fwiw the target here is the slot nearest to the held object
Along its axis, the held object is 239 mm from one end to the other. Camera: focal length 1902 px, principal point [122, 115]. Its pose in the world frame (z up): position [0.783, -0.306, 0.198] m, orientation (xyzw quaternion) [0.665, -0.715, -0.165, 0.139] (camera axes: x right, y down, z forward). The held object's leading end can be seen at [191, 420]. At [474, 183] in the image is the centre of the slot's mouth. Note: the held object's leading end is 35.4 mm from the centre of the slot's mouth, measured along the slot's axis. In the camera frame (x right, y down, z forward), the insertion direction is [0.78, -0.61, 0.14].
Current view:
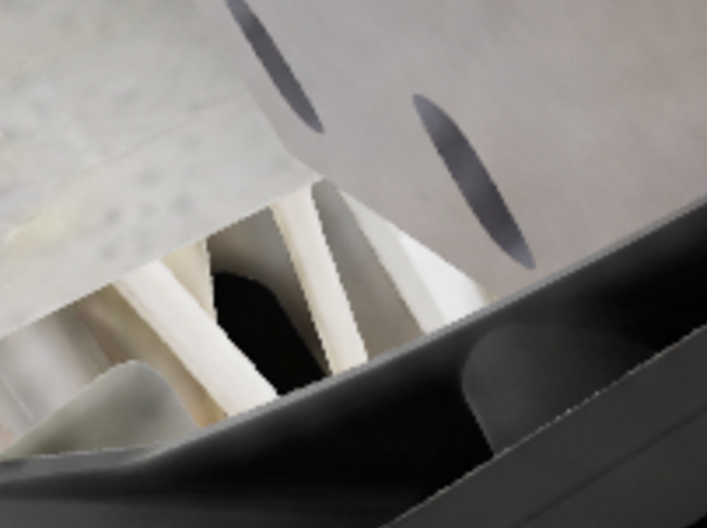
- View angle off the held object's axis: 85°
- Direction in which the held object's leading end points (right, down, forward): [0.80, -0.59, 0.15]
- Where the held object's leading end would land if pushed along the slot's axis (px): [492, 174]
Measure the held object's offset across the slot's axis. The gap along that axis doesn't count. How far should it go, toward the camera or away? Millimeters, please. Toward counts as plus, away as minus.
-6.9 mm
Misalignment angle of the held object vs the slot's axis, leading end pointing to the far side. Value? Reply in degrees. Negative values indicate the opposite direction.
1
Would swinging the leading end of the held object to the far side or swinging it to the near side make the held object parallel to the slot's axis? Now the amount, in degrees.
Near side, 1°
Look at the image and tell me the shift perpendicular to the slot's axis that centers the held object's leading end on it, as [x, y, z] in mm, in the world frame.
[-3.8, 0.8, -5.7]
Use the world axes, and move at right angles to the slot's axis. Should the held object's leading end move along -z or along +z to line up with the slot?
-z
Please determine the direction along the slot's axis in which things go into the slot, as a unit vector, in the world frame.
[0.44, -0.81, -0.40]
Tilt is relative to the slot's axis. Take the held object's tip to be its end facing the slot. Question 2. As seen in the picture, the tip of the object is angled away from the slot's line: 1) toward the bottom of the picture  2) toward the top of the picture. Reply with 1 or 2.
1
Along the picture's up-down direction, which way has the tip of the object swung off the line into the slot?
Downward
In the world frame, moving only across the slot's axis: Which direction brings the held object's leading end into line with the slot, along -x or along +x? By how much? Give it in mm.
-x, 3.8 mm
